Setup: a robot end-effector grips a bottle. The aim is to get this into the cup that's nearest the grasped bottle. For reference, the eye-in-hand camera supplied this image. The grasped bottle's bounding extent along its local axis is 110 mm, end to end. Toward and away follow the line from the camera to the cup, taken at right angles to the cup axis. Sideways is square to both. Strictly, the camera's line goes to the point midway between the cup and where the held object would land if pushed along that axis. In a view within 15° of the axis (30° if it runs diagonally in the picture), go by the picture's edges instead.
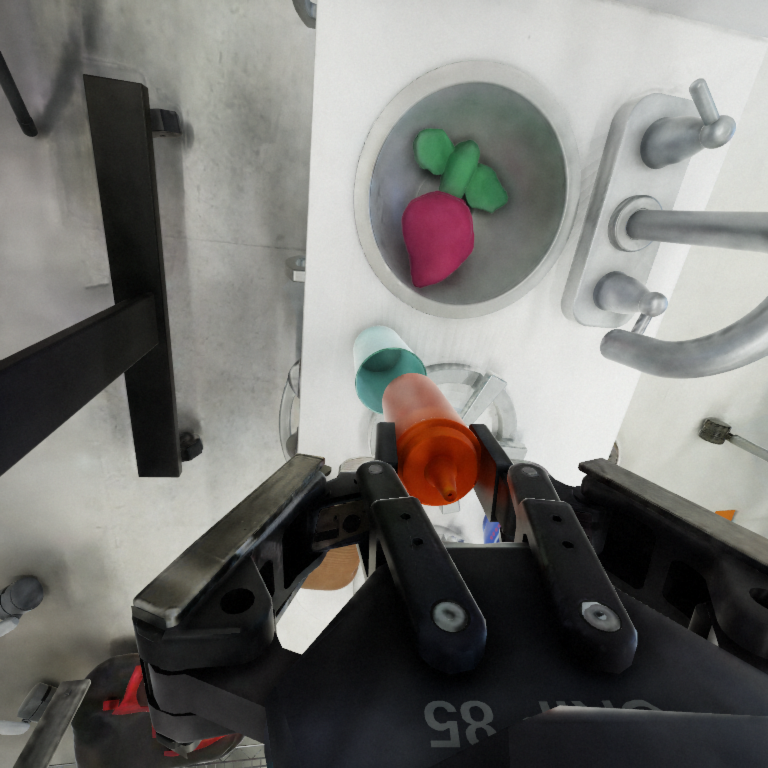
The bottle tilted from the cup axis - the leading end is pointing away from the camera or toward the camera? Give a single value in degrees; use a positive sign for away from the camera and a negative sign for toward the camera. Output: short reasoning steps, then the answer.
Leading end at [411, 401]
50 mm back along its center line: [424, 431]
If it were straight, that would be at [433, 448]
The difference has a component of 18.1 px toward the camera
At about 1.83 px/mm, that's 18.1 / 1.83 = 9.9 mm
Its tail end leans asin(9.9 / 50) = 11° that way, so its leading end points away from the camera
Answer: +11

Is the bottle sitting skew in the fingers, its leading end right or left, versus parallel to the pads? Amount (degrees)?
Left, 1°
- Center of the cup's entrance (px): [391, 382]
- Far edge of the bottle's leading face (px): [422, 426]
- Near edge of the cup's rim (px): [378, 352]
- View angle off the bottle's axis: 17°
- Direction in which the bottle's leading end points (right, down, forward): [-0.05, -0.23, 0.97]
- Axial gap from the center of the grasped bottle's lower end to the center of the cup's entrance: 32.2 mm
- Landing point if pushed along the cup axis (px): [401, 379]
